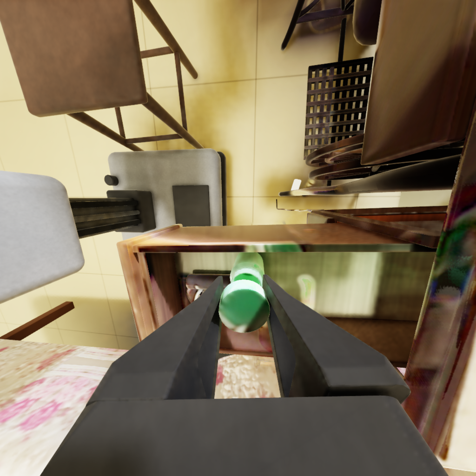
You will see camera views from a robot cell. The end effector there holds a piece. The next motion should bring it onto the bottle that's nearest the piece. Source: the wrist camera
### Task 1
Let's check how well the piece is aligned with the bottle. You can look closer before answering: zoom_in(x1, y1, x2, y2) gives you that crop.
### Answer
zoom_in(190, 240, 290, 340)
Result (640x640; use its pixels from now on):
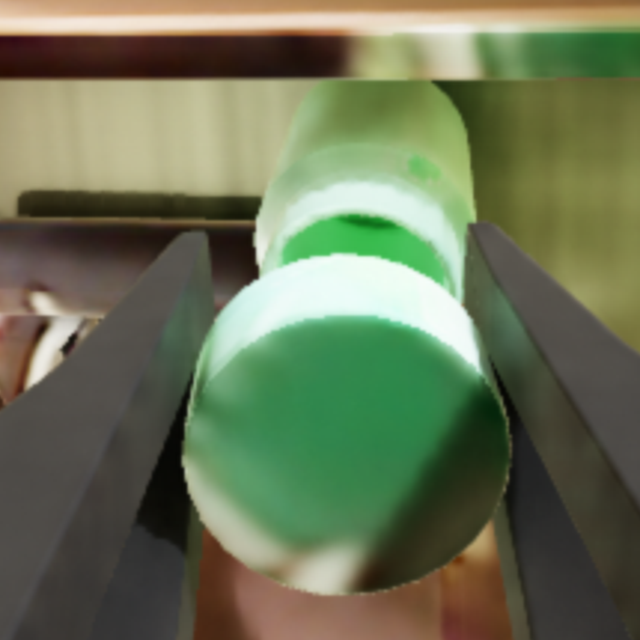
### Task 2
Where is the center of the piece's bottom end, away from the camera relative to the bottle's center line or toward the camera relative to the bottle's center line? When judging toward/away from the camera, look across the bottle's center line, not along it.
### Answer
Toward
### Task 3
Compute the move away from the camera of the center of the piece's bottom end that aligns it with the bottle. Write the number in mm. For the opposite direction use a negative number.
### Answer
3.3
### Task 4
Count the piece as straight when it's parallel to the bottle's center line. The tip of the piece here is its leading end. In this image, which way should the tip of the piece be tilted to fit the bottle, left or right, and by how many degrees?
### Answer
Right, 7 degrees
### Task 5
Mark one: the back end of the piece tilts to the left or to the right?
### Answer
right
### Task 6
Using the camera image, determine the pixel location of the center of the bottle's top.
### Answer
(358, 299)
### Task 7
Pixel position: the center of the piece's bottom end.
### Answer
(342, 386)
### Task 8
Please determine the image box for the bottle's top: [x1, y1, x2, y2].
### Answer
[256, 205, 461, 388]
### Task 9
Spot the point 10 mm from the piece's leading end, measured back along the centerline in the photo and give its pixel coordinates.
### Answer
(346, 454)
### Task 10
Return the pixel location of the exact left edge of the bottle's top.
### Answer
(256, 283)
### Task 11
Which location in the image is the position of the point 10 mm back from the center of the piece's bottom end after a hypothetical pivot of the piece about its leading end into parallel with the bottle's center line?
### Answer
(333, 455)
